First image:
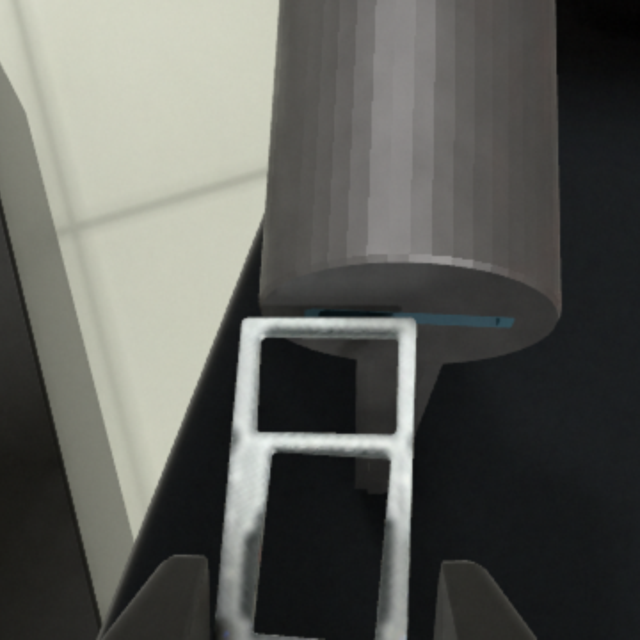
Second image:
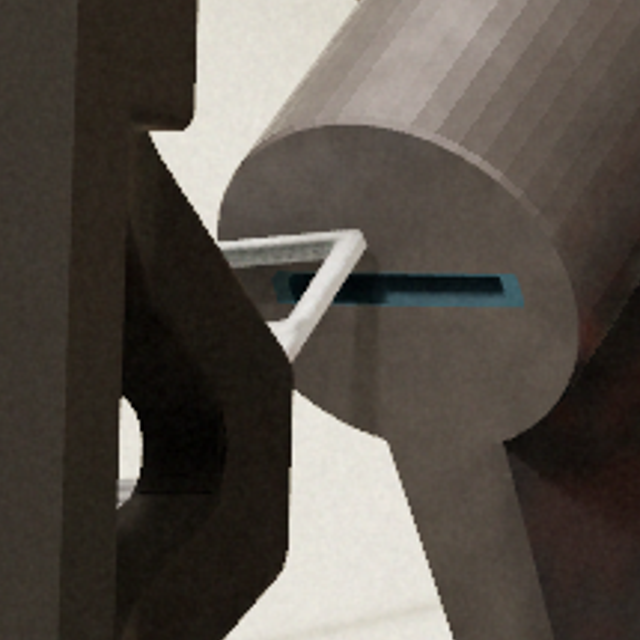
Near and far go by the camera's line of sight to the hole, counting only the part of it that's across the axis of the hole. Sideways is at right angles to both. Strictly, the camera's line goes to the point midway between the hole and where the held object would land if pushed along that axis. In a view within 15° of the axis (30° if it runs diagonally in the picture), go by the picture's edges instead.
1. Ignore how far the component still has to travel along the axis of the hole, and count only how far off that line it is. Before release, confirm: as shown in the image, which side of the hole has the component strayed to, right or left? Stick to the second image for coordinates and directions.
Left
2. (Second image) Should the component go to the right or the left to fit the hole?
It should go to the right.
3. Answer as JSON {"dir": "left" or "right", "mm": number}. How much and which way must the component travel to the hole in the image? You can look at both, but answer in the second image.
{"dir": "right", "mm": 9}
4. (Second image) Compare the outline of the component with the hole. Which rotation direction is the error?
Counterclockwise
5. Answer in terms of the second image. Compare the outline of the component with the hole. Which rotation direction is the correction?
Clockwise
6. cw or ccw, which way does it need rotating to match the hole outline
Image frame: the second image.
cw
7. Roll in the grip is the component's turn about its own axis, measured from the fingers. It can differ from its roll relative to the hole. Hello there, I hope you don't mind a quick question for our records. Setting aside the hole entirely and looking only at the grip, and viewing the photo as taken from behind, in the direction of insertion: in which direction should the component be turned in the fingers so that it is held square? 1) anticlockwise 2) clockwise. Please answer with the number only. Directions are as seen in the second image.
2
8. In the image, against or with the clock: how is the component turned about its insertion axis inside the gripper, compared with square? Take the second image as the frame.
against the clock
